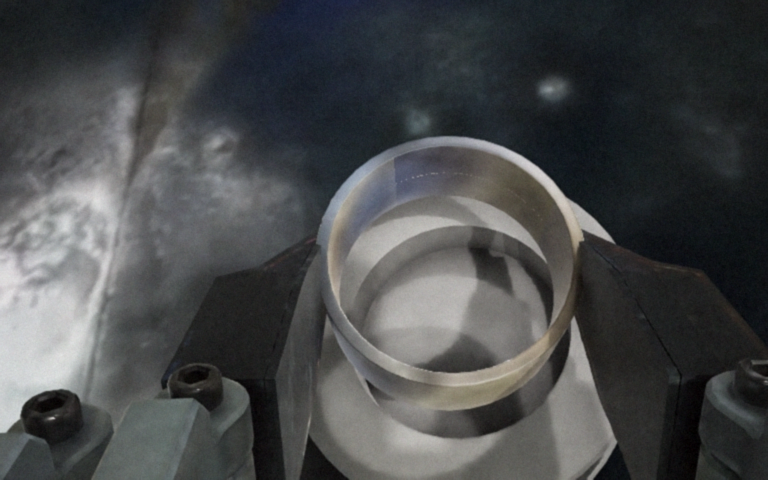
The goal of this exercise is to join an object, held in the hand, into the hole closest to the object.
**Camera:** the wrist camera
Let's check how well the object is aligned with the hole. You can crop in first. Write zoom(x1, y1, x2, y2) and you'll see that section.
zoom(320, 90, 700, 470)
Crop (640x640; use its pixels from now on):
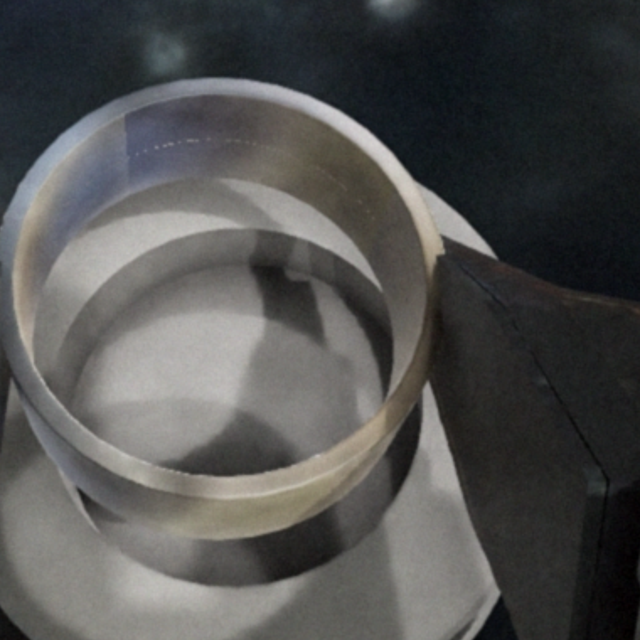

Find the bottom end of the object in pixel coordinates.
(211, 339)

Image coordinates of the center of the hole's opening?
(230, 396)

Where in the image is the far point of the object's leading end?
(156, 168)

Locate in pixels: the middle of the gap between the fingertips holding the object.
(210, 257)

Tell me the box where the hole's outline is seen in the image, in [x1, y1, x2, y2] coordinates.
[47, 228, 422, 587]

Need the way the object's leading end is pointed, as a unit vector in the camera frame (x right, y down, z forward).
[0.04, 0.39, 0.92]

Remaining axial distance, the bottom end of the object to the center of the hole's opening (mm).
18.3 mm

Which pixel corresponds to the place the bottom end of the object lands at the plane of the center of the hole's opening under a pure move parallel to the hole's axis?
(229, 393)

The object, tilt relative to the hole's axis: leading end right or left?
left

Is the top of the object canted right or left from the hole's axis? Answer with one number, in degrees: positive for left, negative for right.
-8

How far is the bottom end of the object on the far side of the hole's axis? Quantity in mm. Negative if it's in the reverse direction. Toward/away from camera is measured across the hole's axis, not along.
0.5

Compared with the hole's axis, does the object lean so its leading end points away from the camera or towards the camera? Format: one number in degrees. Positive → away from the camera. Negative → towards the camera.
4

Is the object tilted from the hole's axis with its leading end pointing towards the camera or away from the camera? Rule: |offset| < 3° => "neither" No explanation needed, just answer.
away

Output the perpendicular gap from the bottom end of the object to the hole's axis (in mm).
0.5
